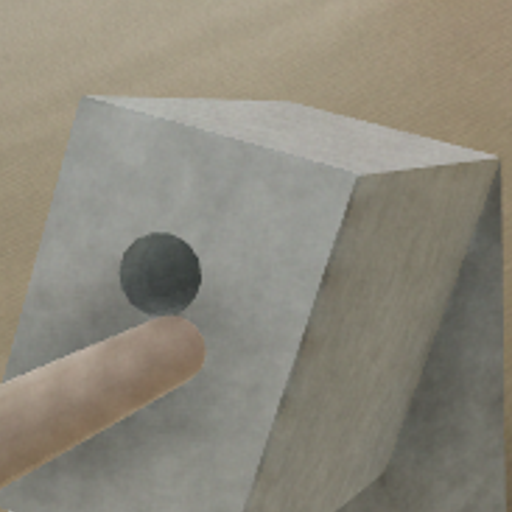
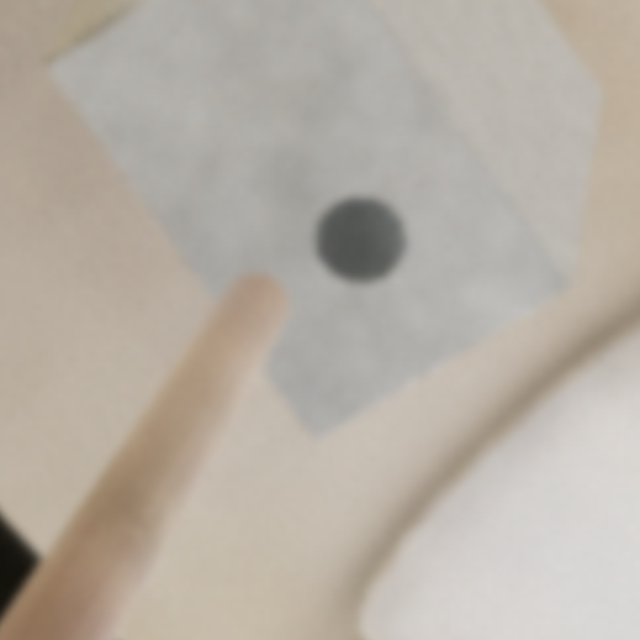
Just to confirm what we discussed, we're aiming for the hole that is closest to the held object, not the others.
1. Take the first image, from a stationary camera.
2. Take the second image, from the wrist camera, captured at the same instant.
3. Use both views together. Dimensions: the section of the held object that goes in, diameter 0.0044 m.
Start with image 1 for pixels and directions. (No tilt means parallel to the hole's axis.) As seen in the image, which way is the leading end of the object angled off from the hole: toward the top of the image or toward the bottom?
top
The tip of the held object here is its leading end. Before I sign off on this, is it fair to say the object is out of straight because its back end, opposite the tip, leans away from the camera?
Yes
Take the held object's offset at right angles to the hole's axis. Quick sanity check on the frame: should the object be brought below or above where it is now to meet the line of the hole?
Above
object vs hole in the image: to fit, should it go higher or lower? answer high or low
high
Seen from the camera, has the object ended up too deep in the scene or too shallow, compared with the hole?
Too shallow
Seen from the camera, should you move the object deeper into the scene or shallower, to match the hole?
Deeper
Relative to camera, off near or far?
Near
